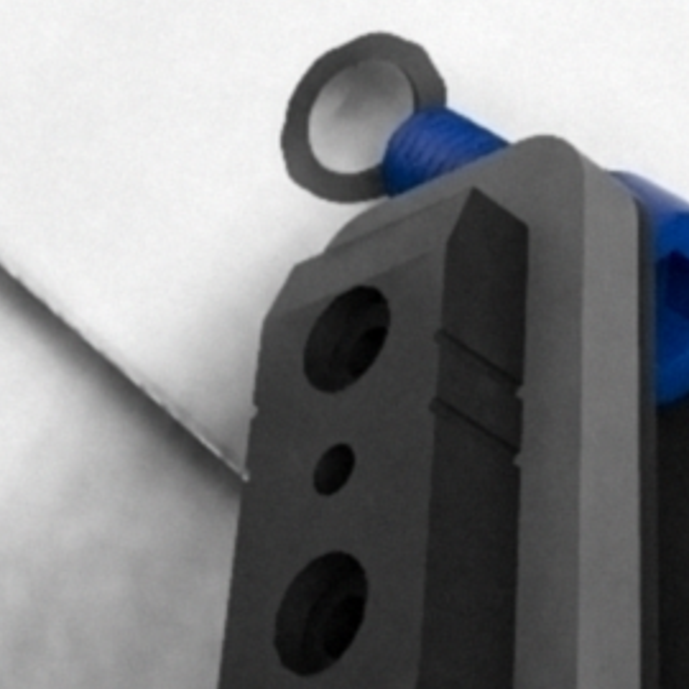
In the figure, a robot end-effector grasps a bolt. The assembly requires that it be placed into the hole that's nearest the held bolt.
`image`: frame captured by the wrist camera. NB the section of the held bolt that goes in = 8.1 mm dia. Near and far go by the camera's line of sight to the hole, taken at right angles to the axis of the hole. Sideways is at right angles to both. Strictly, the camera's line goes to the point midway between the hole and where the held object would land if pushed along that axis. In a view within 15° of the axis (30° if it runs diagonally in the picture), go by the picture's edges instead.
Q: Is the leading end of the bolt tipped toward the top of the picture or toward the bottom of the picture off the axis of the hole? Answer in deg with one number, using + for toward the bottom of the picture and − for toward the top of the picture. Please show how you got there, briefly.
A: Leading end at (429, 161)
20 mm back along its center line: (589, 261)
If it were straight, that would be at (581, 276)
The difference has a component of 16.7 px toward the top of the picture
At about 15.77 px/mm, that's 16.7 / 15.77 = 1.1 mm
Its back end leans asin(1.1 / 20) = 3° that way, so its leading end points toward the bottom of the picture
Answer: 3
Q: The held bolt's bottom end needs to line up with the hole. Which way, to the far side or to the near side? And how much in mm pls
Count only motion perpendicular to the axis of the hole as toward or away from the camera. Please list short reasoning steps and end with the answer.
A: Leading end at (429, 161), hole at (364, 119)
Gap along the axis ≈ 1.1 mm
Pushed straight in, it lands at (421, 155)
Its miss has a component of 67.4 px to the far side
Scale that way ≈ 11.44 px/mm
Offset = 67.4 / 11.44 = 5.9 mm
Answer: 5.9 mm to the near side
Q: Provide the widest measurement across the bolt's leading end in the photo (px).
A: 115
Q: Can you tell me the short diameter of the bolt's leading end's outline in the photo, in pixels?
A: 91
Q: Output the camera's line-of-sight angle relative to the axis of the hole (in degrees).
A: 35
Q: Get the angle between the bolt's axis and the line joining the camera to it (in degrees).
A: 37
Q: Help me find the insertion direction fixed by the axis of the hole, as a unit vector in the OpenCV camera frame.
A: [-0.45, -0.29, 0.85]
